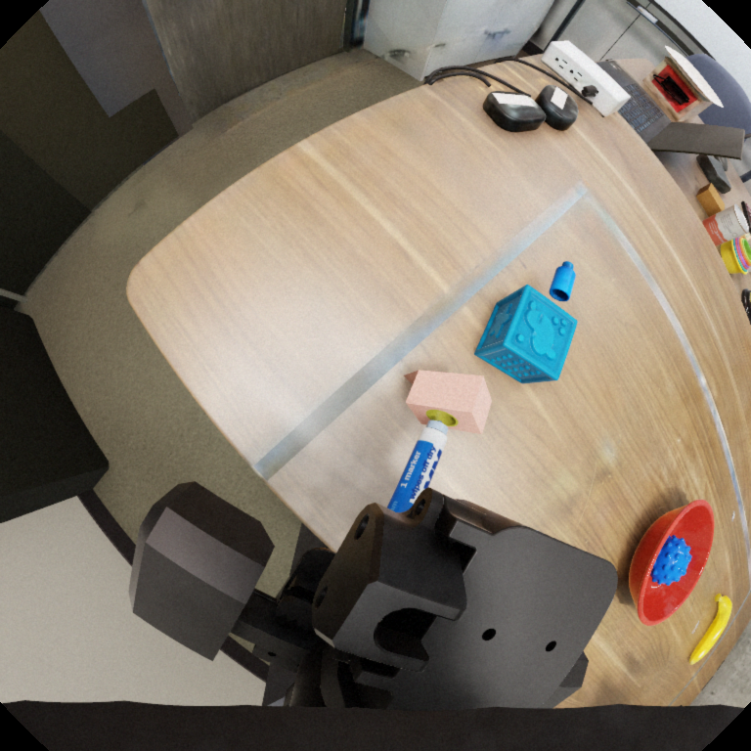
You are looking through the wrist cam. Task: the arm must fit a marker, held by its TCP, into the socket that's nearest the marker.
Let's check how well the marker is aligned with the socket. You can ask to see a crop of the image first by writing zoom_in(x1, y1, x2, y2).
zoom_in(380, 390, 500, 510)
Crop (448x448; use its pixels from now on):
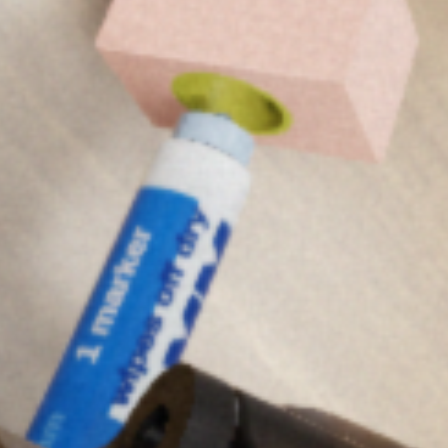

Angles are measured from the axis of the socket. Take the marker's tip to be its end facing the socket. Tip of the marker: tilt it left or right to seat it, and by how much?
Left by 2°

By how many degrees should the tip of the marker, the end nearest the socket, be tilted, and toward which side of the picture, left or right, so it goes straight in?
2° to the left

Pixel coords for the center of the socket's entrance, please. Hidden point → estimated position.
(231, 104)

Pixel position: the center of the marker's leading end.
(224, 113)

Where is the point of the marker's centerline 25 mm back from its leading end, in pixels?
(168, 248)

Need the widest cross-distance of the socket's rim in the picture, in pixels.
109

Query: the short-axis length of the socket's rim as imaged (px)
43

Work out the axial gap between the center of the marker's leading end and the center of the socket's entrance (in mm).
2.8

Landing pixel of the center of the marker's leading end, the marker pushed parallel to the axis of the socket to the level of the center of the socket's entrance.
(229, 99)
